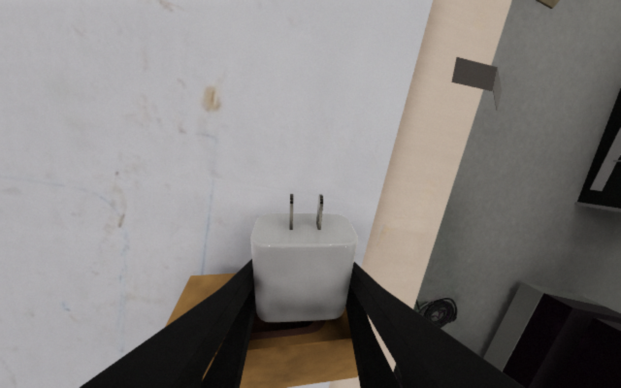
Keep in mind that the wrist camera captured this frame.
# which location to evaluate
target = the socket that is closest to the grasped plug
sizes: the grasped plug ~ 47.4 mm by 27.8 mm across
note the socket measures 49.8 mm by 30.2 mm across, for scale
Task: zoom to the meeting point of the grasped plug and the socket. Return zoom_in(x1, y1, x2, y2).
zoom_in(160, 108, 440, 388)
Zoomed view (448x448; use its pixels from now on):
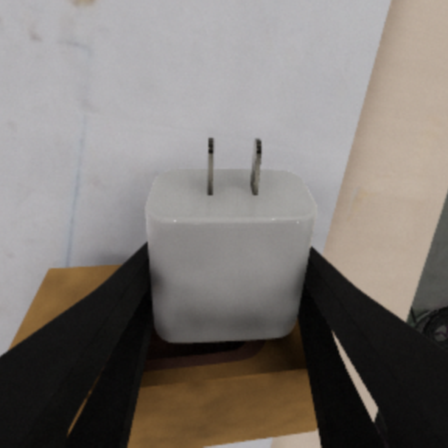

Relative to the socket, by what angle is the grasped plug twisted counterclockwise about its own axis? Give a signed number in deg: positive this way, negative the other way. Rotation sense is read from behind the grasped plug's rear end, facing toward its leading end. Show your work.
Across its leading end, its midline runs from [158, 308] to [289, 303]
Matched to the socket, that would run from [158, 310] to [289, 300]
So it's rolled about 3° clockwise
Answer: -3

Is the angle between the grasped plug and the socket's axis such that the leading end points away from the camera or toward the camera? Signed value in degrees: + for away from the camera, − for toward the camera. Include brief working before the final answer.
Leading end at [225, 305]
50 mm back along its center line: [232, 185]
If it were straight, that would be at [233, 195]
The difference has a component of 11.2 px away from the camera
At about 2.22 px/mm, that's 11.2 / 2.22 = 5.0 mm
Its rear end leans asin(5.0 / 50) = 6° that way, so its leading end points toward the camera
Answer: -6

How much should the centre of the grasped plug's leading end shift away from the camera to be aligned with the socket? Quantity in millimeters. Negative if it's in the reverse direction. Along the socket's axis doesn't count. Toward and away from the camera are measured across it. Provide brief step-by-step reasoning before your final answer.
Leading end at [225, 305], socket at [180, 310]
Gap along the axis ≈ 4.2 mm
Pushed straight in, it lands at [225, 312]
Its miss has a component of 4.5 px toward the camera
Scale that way ≈ 2.7 px/mm
Offset = 4.5 / 2.7 = 1.7 mm
Answer: +1.7

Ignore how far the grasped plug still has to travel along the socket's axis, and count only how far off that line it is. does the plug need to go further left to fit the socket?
yes

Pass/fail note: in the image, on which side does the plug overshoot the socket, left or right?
Right

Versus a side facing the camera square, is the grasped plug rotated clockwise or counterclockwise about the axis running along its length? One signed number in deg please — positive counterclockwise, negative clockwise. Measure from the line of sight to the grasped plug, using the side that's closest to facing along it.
+5

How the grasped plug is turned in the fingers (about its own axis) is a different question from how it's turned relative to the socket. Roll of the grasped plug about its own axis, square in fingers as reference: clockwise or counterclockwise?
Counterclockwise
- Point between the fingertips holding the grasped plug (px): [228, 250]
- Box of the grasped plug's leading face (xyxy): [156, 274, 294, 346]
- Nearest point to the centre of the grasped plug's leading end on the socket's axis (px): [180, 303]
